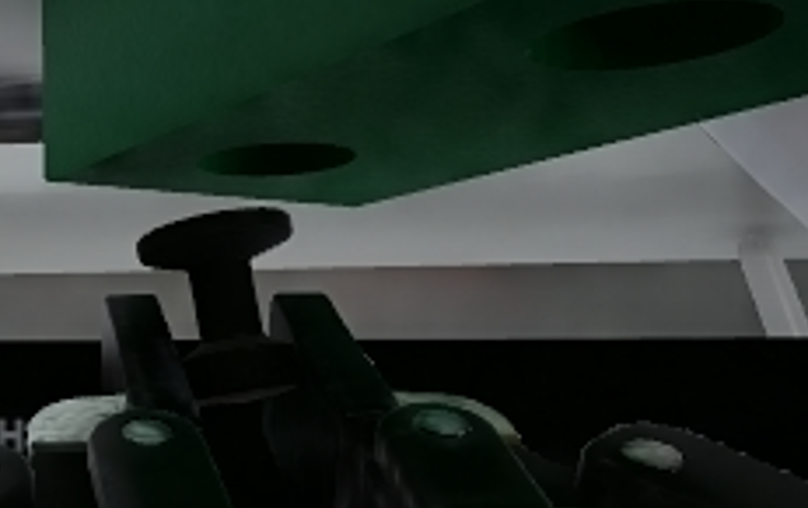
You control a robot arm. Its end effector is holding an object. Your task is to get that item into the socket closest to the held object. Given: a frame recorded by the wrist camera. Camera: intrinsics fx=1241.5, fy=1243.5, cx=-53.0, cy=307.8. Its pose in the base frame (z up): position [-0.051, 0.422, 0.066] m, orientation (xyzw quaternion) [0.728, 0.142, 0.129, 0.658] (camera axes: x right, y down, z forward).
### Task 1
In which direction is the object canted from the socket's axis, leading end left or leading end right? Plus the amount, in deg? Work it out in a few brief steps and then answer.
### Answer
Leading end at (211, 227)
20 mm back along its center line: (239, 379)
If it were straight, that would be at (214, 381)
The difference has a component of 25.2 px right
At about 8.04 px/mm, that's 25.2 / 8.04 = 3.1 mm
Its tail end leans asin(3.1 / 20) = 9° that way, so its leading end points left
Final answer: 9 deg left
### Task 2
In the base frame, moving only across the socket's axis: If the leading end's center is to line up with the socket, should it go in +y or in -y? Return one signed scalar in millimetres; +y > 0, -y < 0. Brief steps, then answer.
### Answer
Move right ≈ 8.3 mm, along [0.81, 0.58, 0.00]
Move away from the camera ≈ 4.8 mm, along [0.58, -0.81, 0.00]
y: 8.3 × 0.58 + 4.8 × -0.81 = 0.9 mm
Final answer: 0.9
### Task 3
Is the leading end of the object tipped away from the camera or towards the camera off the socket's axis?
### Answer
away
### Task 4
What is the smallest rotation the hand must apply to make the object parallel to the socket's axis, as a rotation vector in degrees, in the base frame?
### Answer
[7, -6, 0]
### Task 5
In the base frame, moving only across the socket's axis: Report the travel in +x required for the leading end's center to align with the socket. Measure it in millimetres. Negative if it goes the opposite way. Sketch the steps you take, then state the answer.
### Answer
Move right ≈ 8.3 mm, along [0.81, 0.58, 0.00]
Move away from the camera ≈ 4.8 mm, along [0.58, -0.81, 0.00]
x: 8.3 × 0.81 + 4.8 × 0.58 = 9.5 mm
Final answer: 9.5
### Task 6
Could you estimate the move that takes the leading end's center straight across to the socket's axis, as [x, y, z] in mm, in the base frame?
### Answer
[9.6, 0.9, 0.0]
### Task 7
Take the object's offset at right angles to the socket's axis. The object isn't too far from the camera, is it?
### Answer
No, it isn't.
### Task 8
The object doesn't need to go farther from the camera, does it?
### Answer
Yes, it does.
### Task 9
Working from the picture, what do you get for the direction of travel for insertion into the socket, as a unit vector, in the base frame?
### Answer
[0.00, 0.00, -1.00]
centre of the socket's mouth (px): (275, 160)
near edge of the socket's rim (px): (276, 143)
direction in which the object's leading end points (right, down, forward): [-0.14, -0.97, 0.17]
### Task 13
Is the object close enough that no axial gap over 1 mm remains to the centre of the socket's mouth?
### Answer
no
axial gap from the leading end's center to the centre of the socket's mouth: 9.3 mm
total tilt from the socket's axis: 9 deg
